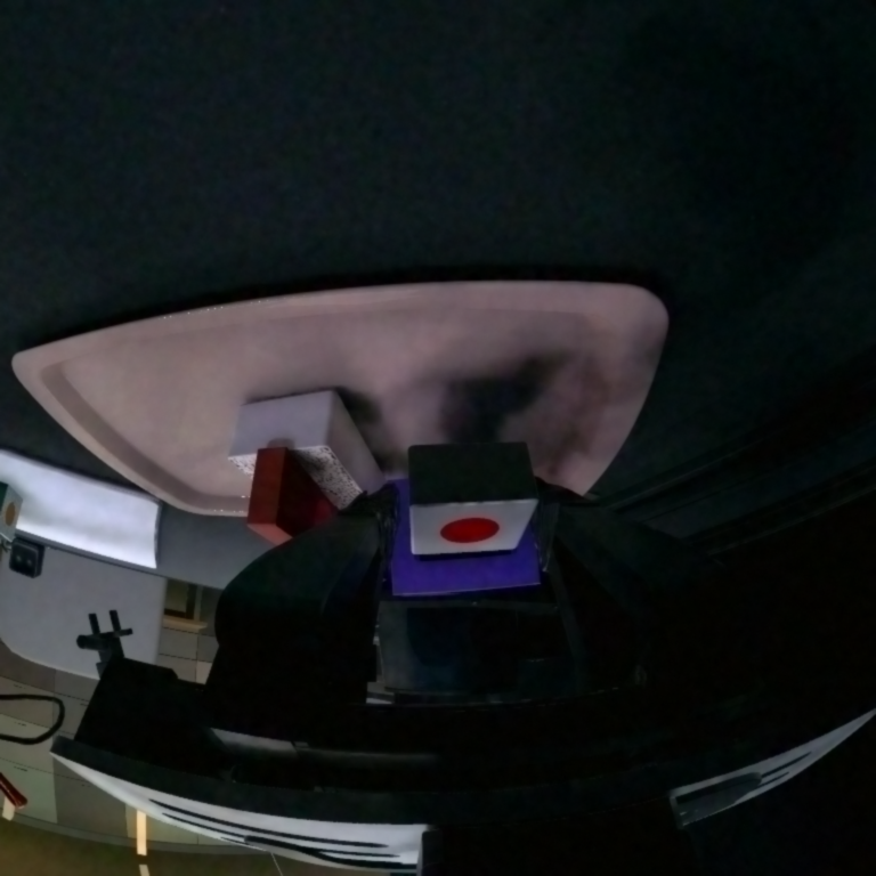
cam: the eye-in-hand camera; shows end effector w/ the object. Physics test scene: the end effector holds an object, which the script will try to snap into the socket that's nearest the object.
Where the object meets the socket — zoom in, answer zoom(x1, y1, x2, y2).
zoom(380, 430, 570, 620)
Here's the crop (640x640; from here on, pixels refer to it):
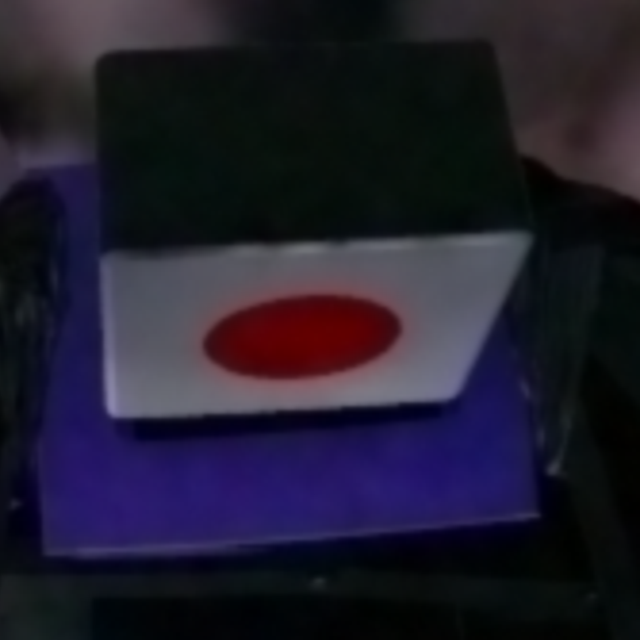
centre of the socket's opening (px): [281, 334]
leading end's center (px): [277, 326]
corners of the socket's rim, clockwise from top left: [103, 250], [443, 223], [461, 416], [115, 443]
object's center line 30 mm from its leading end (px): [297, 179]

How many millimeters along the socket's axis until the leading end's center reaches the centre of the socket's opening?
Hard to tell from nearly end-on: about 0 to 9 mm. A side view would settle it.
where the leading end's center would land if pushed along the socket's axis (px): [277, 331]

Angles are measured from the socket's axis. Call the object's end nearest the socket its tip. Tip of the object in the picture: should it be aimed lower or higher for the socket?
higher

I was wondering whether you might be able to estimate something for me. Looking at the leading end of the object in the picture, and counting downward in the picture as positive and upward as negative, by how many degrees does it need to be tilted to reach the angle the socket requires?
-21.1°

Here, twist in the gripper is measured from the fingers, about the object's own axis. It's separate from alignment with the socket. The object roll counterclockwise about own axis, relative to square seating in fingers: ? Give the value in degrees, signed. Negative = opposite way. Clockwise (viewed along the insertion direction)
+2.8

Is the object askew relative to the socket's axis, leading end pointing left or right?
left
